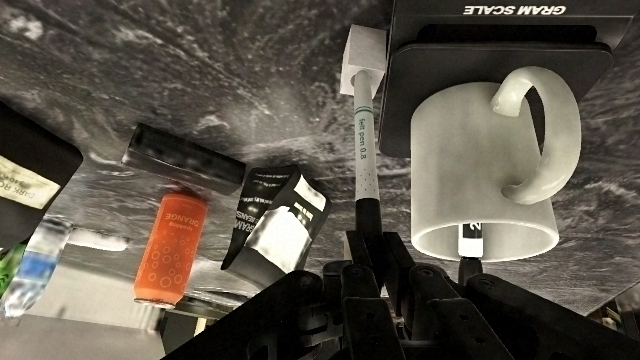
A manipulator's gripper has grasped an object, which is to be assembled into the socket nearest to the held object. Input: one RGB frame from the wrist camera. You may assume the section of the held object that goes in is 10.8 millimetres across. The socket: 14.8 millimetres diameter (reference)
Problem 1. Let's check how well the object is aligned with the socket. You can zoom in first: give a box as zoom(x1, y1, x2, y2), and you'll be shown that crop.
zoom(320, 20, 420, 120)
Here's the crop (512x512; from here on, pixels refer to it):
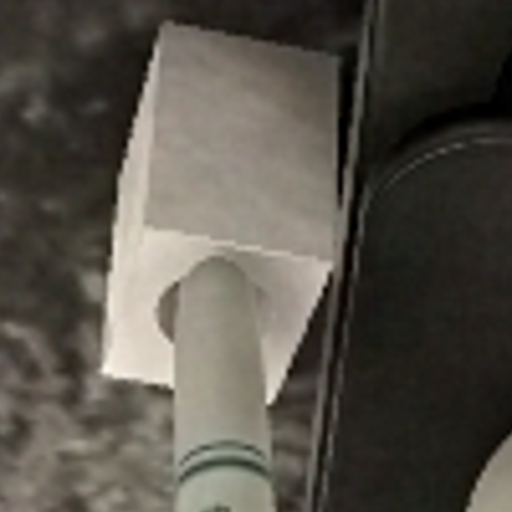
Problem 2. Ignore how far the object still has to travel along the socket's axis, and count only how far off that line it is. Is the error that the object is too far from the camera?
No
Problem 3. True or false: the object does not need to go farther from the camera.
False
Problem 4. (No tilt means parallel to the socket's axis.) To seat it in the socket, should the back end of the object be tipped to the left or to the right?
left
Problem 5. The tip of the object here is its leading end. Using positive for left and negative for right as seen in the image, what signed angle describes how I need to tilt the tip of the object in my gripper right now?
-5°
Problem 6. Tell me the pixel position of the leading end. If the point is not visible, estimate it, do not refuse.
(214, 271)
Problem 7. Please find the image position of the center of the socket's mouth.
(214, 314)
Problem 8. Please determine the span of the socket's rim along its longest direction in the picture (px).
119
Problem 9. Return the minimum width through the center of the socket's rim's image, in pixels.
84
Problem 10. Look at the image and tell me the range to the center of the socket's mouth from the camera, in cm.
23.3 cm
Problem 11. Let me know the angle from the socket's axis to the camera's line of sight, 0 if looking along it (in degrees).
47
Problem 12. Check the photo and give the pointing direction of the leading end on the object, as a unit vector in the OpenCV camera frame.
[0.02, -0.90, 0.44]
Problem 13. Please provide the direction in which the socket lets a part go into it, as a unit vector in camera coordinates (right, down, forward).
[0.10, -0.89, 0.45]
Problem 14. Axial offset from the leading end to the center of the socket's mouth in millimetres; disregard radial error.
1 mm
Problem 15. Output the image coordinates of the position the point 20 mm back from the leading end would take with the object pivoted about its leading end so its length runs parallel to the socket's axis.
(206, 400)
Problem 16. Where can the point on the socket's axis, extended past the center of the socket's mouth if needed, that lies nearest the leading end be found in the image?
(214, 320)
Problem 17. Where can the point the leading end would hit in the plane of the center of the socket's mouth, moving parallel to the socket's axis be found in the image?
(215, 265)
